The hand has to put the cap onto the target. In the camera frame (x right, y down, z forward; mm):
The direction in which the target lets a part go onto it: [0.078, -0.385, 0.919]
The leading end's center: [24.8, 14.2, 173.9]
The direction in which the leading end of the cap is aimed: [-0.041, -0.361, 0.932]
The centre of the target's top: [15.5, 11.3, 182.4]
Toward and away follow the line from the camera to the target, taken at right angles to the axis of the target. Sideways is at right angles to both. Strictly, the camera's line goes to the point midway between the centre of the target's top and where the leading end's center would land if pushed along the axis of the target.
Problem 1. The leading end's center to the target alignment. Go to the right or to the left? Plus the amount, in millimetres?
left, 9.9 mm

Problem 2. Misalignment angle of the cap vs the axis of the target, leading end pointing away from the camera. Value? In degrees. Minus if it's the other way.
1

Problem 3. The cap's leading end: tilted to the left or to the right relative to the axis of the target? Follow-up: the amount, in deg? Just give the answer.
left, 7°
